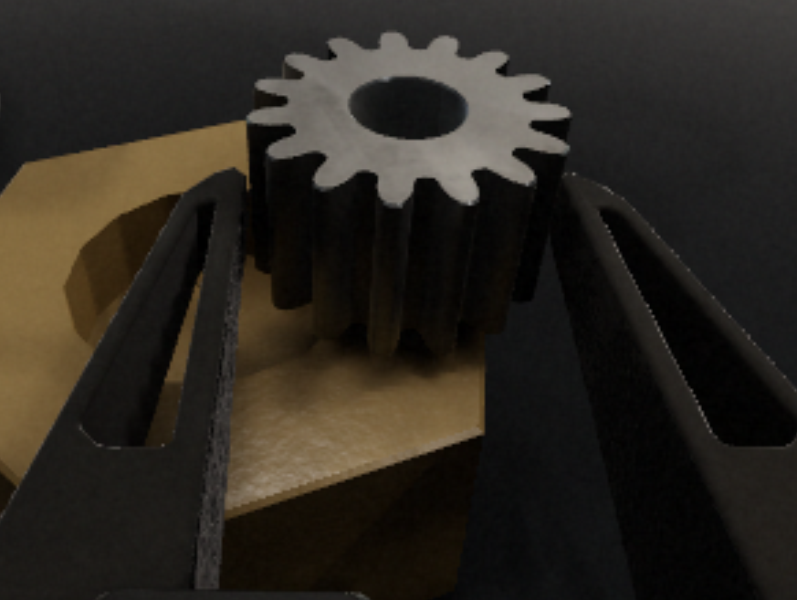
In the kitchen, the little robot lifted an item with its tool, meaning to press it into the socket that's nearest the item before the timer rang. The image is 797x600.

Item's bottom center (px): (395, 253)
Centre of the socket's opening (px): (213, 272)
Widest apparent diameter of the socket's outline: 292 px
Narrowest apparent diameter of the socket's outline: 192 px
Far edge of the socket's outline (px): (221, 187)
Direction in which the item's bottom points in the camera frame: [-0.02, 0.75, 0.66]

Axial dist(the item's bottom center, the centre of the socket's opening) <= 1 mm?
No
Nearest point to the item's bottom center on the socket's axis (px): (210, 248)
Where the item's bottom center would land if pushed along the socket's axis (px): (394, 277)
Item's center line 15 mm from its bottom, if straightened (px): (401, 170)

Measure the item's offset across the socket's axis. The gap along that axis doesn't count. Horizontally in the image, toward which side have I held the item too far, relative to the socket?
The right.

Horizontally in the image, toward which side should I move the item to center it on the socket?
The left.

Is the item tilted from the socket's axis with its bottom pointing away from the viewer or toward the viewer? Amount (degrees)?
1 deg away

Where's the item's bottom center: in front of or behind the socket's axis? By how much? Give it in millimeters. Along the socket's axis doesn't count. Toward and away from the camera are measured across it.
2.4 mm in front

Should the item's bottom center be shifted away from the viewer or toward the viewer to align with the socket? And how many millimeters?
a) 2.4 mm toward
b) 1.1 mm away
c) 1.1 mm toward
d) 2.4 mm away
d
